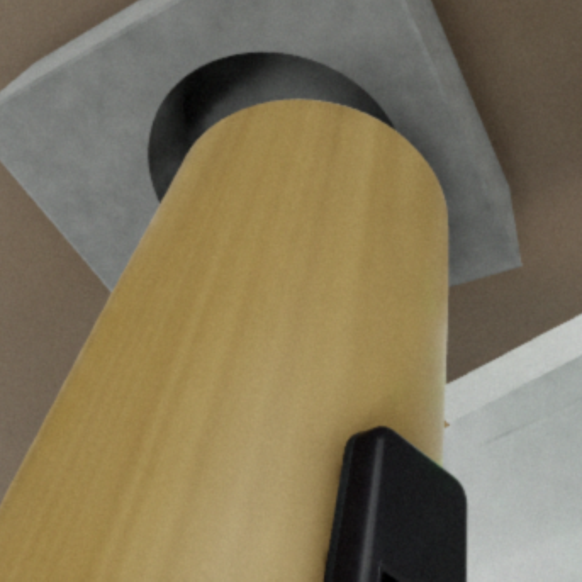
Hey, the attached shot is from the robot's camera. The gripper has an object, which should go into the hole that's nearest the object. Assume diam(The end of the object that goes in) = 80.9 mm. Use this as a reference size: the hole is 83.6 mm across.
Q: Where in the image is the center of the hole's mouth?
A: (273, 181)
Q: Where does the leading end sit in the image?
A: (308, 218)
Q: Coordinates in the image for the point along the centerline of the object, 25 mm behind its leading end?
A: (294, 274)
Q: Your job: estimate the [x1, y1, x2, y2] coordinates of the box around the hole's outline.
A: [148, 52, 408, 282]
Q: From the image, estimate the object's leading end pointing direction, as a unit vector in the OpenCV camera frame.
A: [0.19, -0.65, 0.74]
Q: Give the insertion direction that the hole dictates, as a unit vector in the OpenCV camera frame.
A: [0.18, -0.61, 0.77]
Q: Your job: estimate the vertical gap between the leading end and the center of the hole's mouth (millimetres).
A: 14.9
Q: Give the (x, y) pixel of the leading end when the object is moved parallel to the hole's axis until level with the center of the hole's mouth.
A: (315, 191)
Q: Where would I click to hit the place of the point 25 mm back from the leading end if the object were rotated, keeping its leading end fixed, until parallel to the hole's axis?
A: (295, 270)
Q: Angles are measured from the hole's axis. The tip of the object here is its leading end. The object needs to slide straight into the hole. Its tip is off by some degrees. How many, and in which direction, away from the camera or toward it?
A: 3 degrees, toward the camera.
